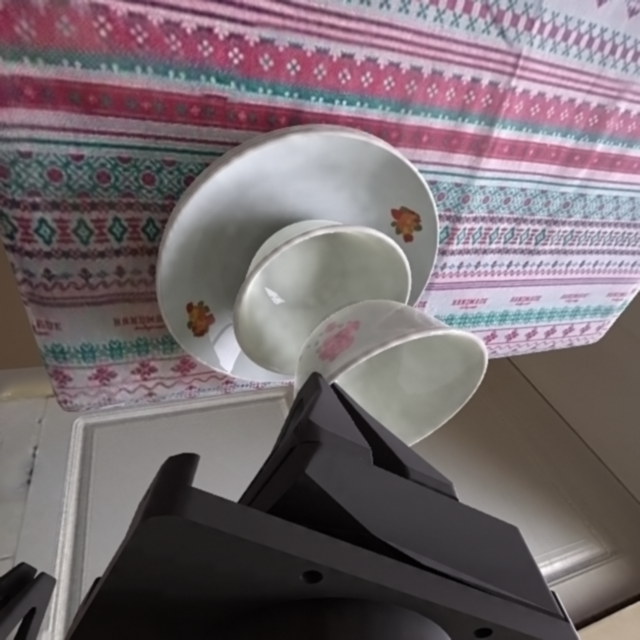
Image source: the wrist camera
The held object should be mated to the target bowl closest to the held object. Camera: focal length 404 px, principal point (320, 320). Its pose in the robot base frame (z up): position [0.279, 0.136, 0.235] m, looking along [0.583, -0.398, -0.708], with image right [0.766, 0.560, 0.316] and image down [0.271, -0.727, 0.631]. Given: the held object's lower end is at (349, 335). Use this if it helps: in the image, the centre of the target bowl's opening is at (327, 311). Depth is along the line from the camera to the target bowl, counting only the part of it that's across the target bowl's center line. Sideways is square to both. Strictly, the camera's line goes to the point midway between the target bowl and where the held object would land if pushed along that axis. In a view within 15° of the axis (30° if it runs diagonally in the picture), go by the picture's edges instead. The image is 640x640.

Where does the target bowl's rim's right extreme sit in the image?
(405, 268)
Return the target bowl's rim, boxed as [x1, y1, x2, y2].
[239, 231, 407, 372]
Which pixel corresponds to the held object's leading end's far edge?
(361, 357)
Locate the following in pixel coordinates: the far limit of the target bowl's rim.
(354, 358)
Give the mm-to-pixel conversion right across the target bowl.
1.7
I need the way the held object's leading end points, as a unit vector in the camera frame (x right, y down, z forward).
[-0.36, -0.66, 0.66]
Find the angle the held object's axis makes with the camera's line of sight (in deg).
53 deg
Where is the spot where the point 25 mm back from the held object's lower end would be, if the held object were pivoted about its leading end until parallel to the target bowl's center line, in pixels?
(366, 365)
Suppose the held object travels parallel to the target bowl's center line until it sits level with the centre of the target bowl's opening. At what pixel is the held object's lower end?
(342, 323)
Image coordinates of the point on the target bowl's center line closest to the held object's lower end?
(334, 323)
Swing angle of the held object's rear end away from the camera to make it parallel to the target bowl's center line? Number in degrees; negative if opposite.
-4
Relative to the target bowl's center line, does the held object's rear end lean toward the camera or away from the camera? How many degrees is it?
Away, 4 deg
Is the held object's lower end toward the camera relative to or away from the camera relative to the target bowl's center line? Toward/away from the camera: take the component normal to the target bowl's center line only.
Away
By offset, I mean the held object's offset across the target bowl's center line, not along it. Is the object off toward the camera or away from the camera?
away from the camera
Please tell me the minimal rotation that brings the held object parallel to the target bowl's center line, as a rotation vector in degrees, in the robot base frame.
[-1, -4, 0]
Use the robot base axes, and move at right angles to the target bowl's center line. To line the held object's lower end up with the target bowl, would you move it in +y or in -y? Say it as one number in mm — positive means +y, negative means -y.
+4
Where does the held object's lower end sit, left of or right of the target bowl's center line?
Right
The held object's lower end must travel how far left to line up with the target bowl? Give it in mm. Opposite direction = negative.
+4
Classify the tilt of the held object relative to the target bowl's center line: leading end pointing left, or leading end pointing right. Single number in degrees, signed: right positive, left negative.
-1
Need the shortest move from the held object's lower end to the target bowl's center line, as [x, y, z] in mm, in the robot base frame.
[-15.1, 4.2, 0.0]
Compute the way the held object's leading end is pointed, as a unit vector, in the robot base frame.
[-0.07, 0.02, -1.00]
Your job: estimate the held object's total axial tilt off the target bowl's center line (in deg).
4 deg
